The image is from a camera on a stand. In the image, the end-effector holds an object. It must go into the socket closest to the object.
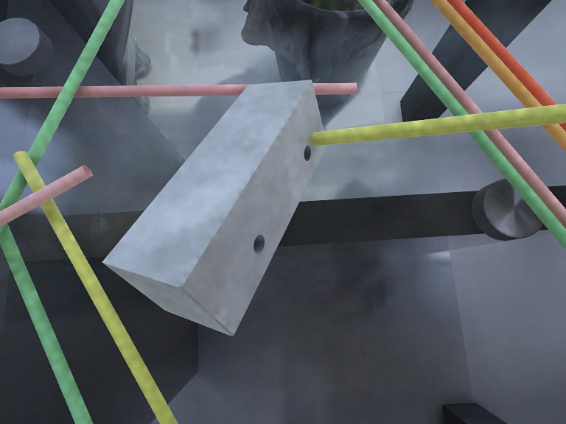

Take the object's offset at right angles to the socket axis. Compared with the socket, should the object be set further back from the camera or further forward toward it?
Further forward
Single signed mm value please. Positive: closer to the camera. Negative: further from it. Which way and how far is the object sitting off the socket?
-3.0
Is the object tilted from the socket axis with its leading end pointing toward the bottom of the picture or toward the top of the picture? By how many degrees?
Down, 6°
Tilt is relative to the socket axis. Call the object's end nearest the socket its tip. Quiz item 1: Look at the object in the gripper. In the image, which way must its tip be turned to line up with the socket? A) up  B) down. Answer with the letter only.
A
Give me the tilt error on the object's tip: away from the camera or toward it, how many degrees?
Toward the camera, 2°
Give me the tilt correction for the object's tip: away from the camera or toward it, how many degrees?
Away from the camera, 2°
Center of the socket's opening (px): [307, 153]
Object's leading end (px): [314, 139]
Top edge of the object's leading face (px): [314, 132]
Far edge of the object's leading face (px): [317, 139]
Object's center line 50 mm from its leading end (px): [439, 126]
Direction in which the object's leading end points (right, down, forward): [-0.89, -0.01, 0.46]
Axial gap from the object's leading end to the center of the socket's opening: 1.9 mm
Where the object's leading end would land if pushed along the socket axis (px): [310, 139]
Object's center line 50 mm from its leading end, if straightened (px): [438, 141]
